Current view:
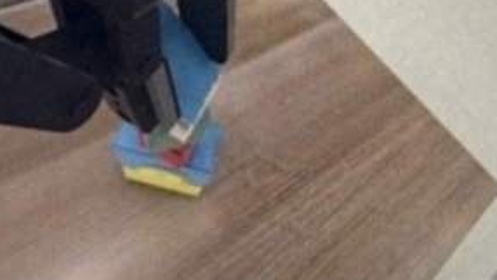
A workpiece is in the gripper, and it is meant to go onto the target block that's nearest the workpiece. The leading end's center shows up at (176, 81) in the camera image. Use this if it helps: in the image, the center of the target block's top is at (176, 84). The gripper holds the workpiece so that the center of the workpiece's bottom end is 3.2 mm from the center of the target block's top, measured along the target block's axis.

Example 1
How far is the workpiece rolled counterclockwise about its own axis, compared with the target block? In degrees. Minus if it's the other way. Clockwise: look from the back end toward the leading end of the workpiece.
6

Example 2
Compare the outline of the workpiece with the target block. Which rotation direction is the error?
Counterclockwise

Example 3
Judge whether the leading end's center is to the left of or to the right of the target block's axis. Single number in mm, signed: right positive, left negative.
-0.1

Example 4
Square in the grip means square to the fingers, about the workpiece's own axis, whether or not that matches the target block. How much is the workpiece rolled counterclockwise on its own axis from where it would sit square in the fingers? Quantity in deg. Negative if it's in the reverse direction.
13
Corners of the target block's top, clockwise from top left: (168, 43), (222, 73), (187, 132), (125, 96)
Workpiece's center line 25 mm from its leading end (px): (179, 49)
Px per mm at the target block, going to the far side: 2.1
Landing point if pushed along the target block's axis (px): (176, 84)
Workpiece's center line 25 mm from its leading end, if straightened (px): (179, 49)
